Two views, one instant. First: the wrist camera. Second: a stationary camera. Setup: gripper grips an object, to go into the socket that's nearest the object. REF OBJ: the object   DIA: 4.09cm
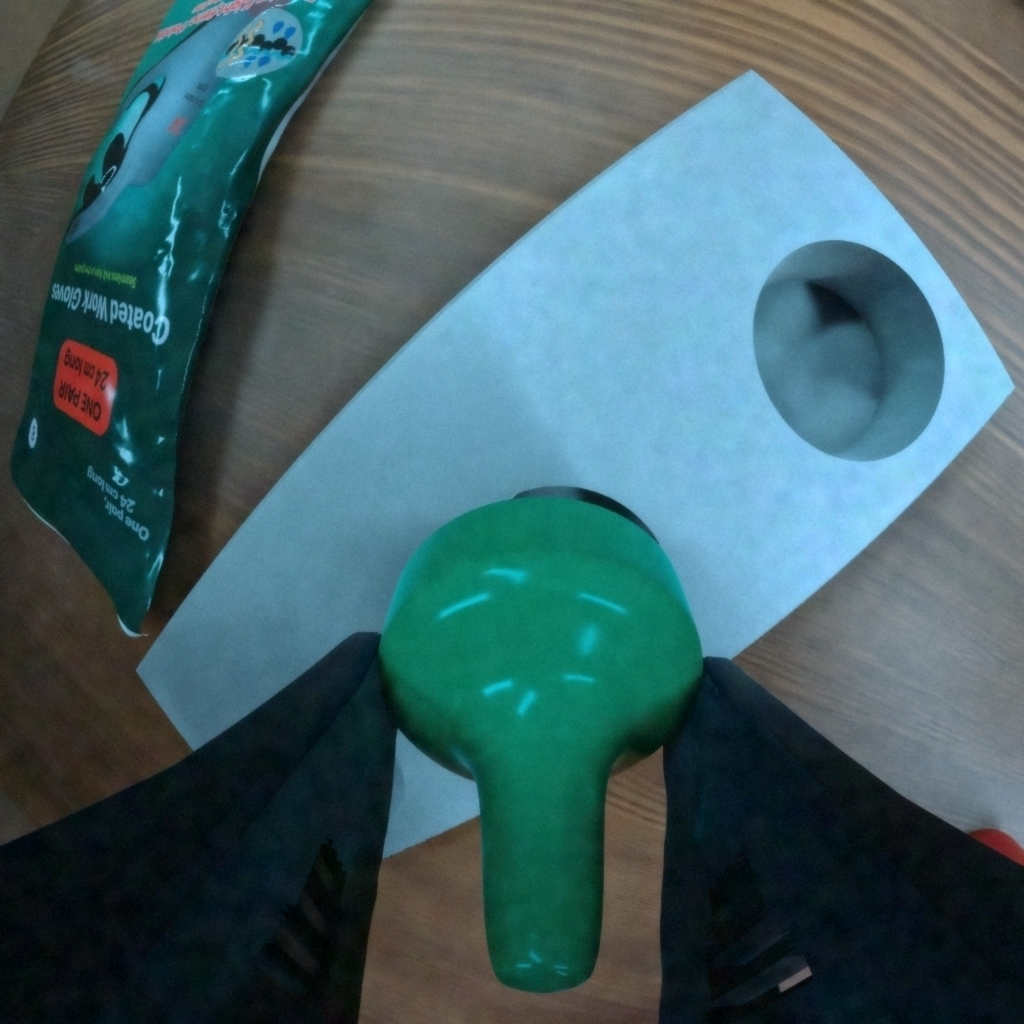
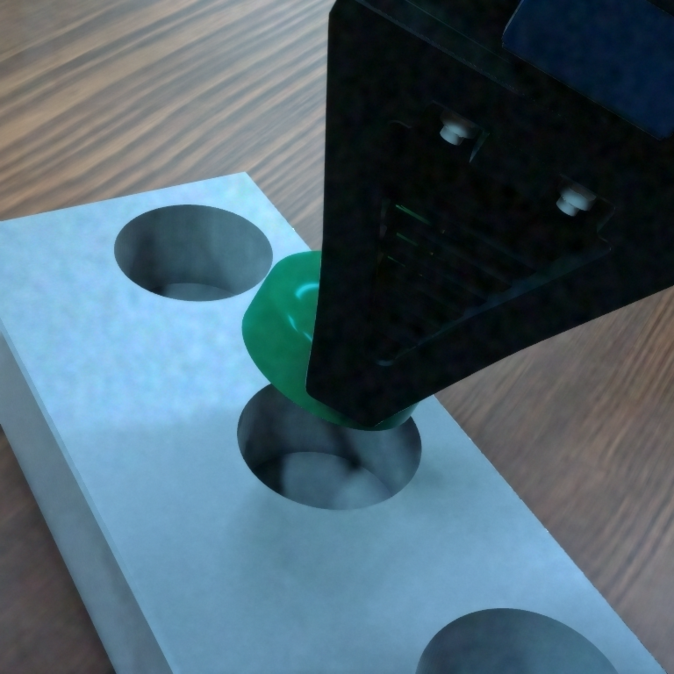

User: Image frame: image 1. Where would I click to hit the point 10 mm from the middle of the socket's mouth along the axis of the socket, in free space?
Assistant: (552, 617)

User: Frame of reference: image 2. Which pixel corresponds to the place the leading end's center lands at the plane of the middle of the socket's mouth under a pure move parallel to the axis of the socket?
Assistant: (317, 435)

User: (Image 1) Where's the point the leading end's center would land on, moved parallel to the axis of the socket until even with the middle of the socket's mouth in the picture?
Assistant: (557, 584)

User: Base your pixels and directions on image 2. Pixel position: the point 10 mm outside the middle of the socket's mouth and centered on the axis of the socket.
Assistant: (335, 405)

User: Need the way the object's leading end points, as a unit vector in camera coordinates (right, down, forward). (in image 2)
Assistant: [-0.46, 0.72, 0.52]

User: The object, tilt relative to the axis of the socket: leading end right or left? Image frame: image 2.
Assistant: Left

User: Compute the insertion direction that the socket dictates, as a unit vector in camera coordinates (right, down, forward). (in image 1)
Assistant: [0.20, -0.14, 0.97]

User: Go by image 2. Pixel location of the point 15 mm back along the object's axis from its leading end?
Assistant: (363, 308)

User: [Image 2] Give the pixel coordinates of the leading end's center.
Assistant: (329, 360)

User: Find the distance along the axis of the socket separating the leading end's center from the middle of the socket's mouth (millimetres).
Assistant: 23

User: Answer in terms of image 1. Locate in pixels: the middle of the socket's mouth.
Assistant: (559, 599)

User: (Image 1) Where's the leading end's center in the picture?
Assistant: (538, 629)

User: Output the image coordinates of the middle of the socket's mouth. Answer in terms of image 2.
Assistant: (330, 436)

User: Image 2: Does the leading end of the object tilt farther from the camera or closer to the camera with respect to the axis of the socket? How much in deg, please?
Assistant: 8° closer

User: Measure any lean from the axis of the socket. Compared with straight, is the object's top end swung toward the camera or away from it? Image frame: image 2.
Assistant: The top end is swung away from the camera.
